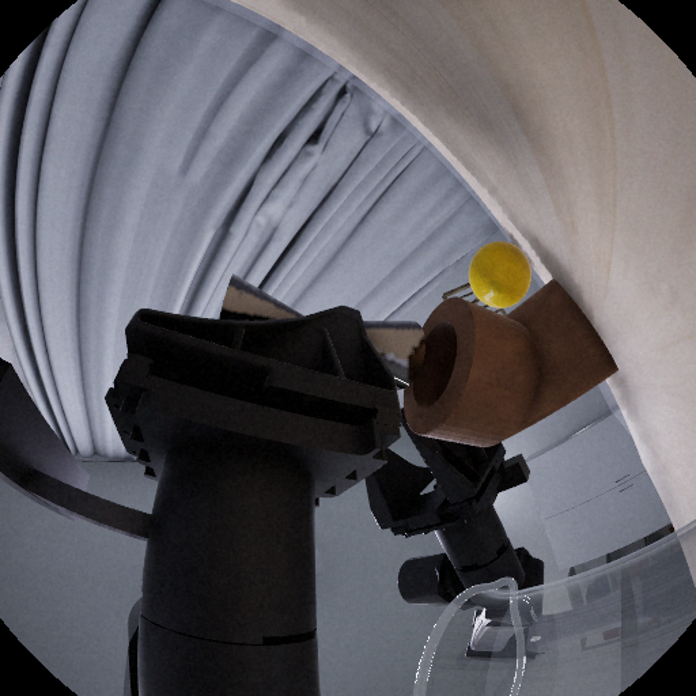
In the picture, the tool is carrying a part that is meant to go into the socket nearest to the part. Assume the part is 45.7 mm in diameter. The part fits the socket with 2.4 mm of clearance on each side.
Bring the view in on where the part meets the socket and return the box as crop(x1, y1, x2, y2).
crop(180, 210, 510, 540)
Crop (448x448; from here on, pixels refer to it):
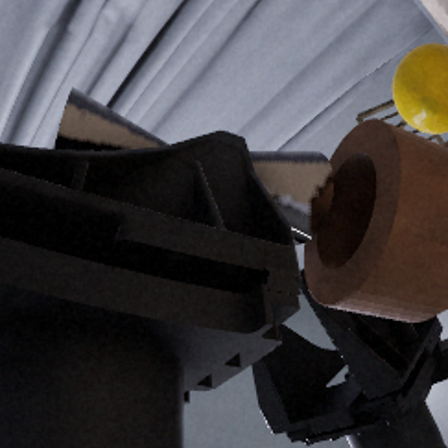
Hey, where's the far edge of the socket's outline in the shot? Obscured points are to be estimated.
x=322, y=203
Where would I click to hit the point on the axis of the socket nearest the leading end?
x=326, y=205
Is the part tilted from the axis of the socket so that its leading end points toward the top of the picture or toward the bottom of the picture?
Up
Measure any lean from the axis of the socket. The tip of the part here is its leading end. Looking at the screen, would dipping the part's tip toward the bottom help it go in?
Yes
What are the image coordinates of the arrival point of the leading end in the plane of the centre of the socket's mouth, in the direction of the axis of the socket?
x=320, y=202
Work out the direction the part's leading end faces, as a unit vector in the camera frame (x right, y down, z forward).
[0.90, 0.23, 0.37]
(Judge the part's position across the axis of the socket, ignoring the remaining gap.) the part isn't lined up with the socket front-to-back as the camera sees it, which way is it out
back, away from the camera
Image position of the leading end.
x=304, y=197
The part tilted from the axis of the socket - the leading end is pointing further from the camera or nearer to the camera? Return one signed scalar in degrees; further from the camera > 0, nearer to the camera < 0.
13
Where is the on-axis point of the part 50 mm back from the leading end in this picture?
x=208, y=172
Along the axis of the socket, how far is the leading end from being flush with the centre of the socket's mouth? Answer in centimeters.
0.82 cm
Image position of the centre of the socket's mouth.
x=343, y=210
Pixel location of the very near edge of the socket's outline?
x=371, y=218
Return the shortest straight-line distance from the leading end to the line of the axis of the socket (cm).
2.92 cm
